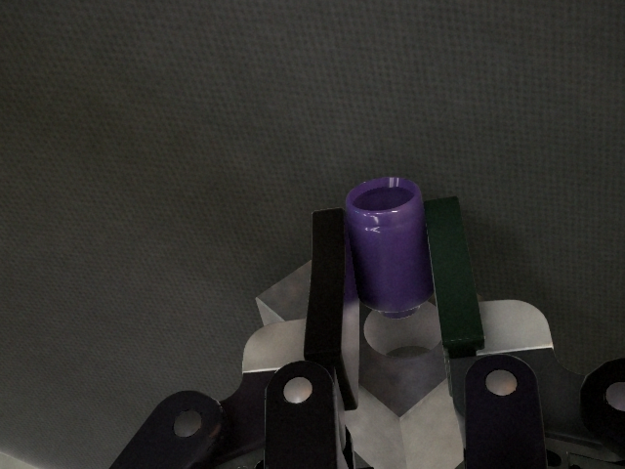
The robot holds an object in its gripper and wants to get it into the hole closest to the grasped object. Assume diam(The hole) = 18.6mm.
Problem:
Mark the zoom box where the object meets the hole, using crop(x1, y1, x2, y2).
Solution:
crop(290, 140, 560, 410)
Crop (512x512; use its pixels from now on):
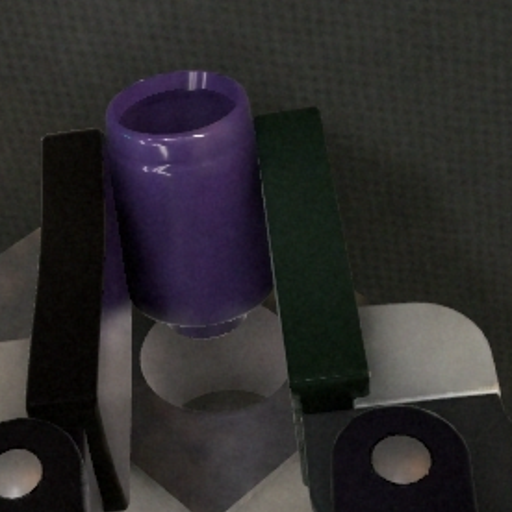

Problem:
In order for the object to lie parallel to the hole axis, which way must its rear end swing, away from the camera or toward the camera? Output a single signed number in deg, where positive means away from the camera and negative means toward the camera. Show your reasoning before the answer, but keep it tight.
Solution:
Leading end at [207, 316]
20 mm back along its center line: [186, 176]
If it were straight, that would be at [190, 192]
The difference has a component of 17.7 px away from the camera
At about 5.81 px/mm, that's 17.7 / 5.81 = 3.0 mm
Its rear end leans asin(3.0 / 20) = 9° that way, so its leading end points toward the camera
Answer: -9

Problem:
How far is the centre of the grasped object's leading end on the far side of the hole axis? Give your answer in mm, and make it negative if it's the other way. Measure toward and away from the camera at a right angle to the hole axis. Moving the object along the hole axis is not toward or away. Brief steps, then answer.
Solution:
Leading end at [207, 316], hole at [216, 353]
Gap along the axis ≈ 3.7 mm
Pushed straight in, it lands at [209, 336]
Its miss has a component of 17.1 px away from the camera
Scale that way ≈ 6.13 px/mm
Offset = 17.1 / 6.13 = 2.8 mm
Answer: 2.8

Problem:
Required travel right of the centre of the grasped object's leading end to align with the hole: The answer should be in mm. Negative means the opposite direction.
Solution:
0.6

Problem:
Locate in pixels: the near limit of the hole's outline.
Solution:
[225, 412]

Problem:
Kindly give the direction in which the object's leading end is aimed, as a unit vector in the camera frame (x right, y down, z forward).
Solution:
[0.18, 0.84, 0.51]

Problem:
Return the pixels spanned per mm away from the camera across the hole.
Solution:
6.2

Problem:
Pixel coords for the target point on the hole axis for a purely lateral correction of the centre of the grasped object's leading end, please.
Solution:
[214, 332]
